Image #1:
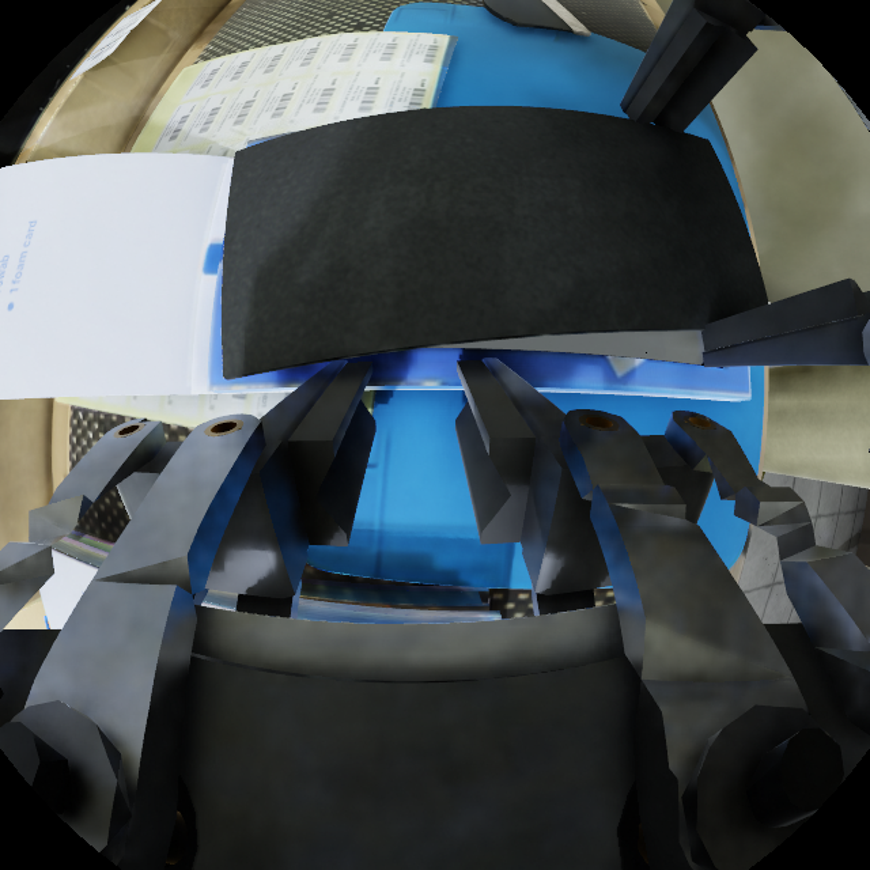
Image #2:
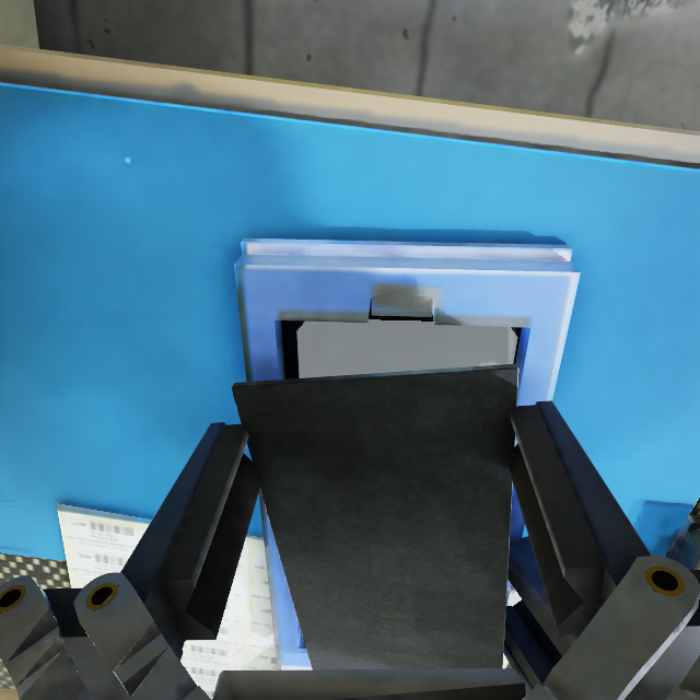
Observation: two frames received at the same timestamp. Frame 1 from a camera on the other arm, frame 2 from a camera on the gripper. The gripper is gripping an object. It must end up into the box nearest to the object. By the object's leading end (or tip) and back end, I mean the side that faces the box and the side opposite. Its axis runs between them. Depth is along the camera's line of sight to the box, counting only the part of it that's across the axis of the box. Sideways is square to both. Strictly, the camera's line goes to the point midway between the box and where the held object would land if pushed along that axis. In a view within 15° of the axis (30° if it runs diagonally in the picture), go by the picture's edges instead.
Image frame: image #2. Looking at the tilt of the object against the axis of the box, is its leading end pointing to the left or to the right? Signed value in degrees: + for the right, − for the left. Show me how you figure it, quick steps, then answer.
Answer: Leading end at (394,572)
10 mm back along its center line: (394,597)
If it were straight, that would be at (394,597)
The difference has a component of 0.1 px to the right
At about 2.92 px/mm, that's 0.1 / 2.92 = 0.0 mm
Its back end leans asin(0.0 / 10) = 0° that way
Final answer: 0
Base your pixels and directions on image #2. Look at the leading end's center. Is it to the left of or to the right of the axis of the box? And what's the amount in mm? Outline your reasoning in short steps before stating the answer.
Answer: Leading end at (394,572), box at (390,517)
Gap along the axis ≈ 22.1 mm
Pushed straight in, it lands at (393,524)
Its miss has a component of 2.9 px to the right
Scale that way ≈ 2.54 px/mm
Offset = 2.9 / 2.54 = 1.1 mm
Final answer: 1.1 mm right
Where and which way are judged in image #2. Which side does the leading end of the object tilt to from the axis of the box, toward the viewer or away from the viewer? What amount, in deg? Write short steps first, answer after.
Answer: If it were straight, the object would be seen about 51° from end-on
It's seen about 54° from end-on
Its back end leans 54 - 51 = 3° away from the viewer, so its leading end points toward the viewer
Final answer: 3 deg toward
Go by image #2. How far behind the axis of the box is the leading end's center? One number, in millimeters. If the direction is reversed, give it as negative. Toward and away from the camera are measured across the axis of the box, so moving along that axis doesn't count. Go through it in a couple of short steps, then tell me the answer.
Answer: Image #2: leading end at (394,572), box at (390,517)
Image #1: leading end at (523,201), box at (519,234)
Let g be the gap along the axis, d the offset away from image #2's camera, and s the offset to the right in image #2
s ≈ 1.1 mm
In image #2 it looks 18.9 mm out along the axis: 0.72 g + 0.69 d = 18.9
In image #1 it looks 9.4 mm out along the axis: 0.54 g - 0.41 d - 0.73 s = 9.4
Solving: g = 22.1 mm, d = 4.3 mm
Final answer: 4.3
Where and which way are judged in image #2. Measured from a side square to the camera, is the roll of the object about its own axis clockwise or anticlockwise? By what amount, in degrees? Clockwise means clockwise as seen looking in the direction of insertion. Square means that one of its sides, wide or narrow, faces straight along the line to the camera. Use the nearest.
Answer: 4 deg anticlockwise
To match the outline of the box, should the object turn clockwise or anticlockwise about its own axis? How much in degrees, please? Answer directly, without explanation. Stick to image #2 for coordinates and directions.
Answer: 7 deg clockwise
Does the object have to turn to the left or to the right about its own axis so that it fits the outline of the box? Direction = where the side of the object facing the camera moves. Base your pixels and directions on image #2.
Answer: right
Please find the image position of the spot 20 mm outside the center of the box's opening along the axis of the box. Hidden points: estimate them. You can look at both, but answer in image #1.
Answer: (535,203)
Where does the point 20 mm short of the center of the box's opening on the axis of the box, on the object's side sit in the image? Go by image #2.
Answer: (390,559)
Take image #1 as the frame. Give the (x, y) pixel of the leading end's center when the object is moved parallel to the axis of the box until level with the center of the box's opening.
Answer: (507,236)
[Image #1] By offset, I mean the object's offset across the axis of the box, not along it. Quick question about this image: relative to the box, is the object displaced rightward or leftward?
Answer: It's displaced leftward.
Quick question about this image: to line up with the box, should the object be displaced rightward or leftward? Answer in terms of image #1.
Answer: It should be displaced rightward.
